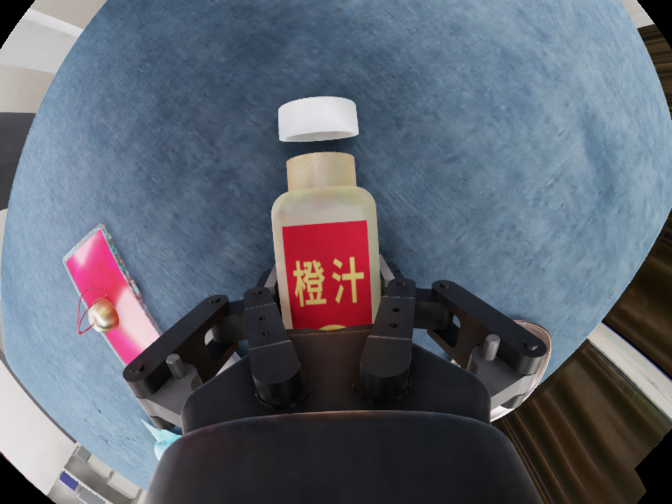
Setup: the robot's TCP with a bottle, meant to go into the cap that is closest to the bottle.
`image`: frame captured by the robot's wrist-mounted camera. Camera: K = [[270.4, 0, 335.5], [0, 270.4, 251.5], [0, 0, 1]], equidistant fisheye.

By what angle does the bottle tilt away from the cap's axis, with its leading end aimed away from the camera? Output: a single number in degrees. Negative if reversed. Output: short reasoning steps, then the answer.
If it were straight, the bottle would be seen about 88° from end-on
It's seen about 77° from end-on
Its back end leans 88 - 77 = 11° closer to the camera, so its leading end points farther from the camera
=> 11
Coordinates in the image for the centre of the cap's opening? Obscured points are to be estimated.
(319, 136)
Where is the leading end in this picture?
(320, 160)
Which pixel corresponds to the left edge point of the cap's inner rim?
(283, 140)
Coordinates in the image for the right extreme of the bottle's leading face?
(354, 158)
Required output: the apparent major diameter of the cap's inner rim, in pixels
71
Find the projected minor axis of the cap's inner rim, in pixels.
8
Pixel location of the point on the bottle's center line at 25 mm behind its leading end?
(323, 208)
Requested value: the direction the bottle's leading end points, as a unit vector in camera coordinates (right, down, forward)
[-0.07, -0.99, -0.12]
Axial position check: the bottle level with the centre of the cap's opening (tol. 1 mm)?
no
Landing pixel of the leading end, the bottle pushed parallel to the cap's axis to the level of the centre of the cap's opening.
(318, 137)
